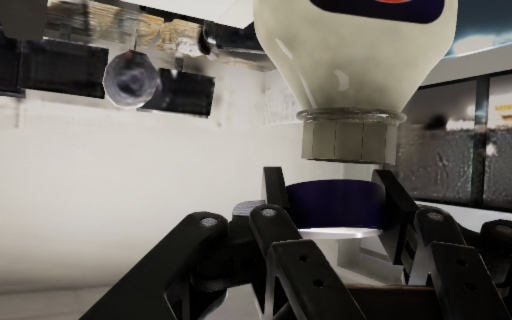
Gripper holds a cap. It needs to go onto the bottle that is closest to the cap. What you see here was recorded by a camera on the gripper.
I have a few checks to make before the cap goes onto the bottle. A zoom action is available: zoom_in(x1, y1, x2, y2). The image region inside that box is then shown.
zoom_in(210, 110, 420, 320)
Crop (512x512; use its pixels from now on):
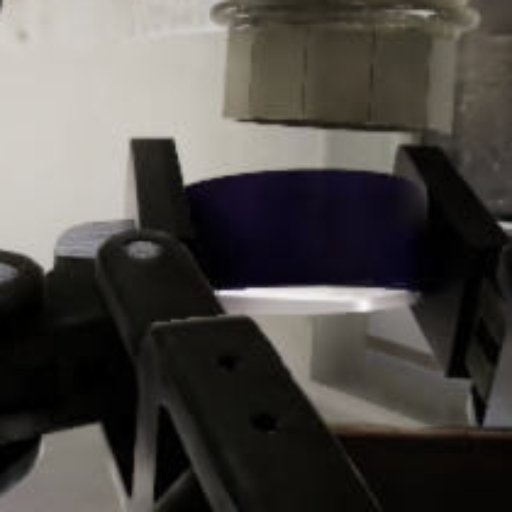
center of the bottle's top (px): (334, 126)
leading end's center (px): (293, 195)
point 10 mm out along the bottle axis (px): (330, 189)
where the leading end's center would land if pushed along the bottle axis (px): (298, 124)
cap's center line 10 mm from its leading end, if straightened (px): (289, 258)
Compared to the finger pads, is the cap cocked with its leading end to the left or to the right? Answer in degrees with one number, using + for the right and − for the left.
0
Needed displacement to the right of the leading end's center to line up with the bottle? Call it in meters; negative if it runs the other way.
0.006
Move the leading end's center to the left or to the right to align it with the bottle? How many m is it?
right, 0.006 m
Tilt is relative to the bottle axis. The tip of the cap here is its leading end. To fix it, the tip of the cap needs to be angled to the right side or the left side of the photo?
It needs to be angled to the right side.
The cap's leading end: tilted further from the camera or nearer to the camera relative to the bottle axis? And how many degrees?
further, 14 degrees
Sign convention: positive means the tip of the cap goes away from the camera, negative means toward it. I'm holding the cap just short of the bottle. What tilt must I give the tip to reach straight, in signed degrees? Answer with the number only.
-14
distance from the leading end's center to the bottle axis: 0.006 m
